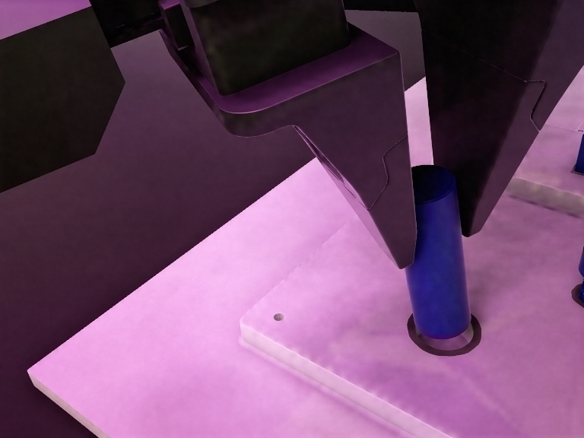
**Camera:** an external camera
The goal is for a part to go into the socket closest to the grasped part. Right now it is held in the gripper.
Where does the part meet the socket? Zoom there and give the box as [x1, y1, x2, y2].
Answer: [254, 108, 584, 438]
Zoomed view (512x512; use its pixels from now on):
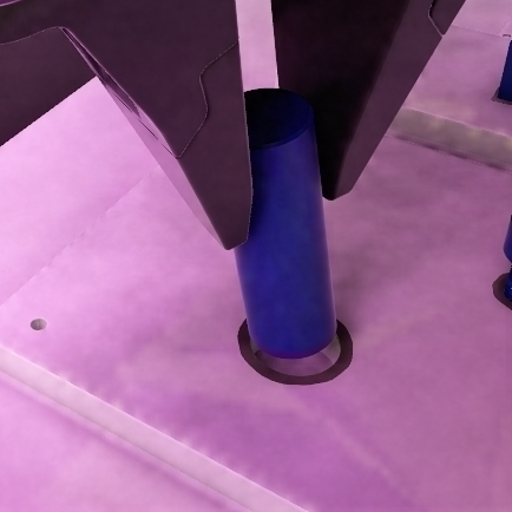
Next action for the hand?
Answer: Swing the part's top 9 deg to the right and 4 deg away from the viewer, pivoting on its lower end. Shift the part 0.8 mm to the right and 3.2 mm away from the viewer. Then guide it straight in.
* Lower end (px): (292, 327)
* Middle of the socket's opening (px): (295, 342)
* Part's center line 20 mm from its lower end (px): (281, 250)
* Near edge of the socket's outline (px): (291, 375)
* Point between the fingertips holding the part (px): (269, 214)
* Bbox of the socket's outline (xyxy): [250, 311, 340, 375]
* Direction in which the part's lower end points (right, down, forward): [0.24, 0.77, 0.59]
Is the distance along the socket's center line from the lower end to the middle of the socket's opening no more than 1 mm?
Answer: No
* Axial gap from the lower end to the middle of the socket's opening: 7.1 mm
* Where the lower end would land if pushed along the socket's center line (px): (289, 354)
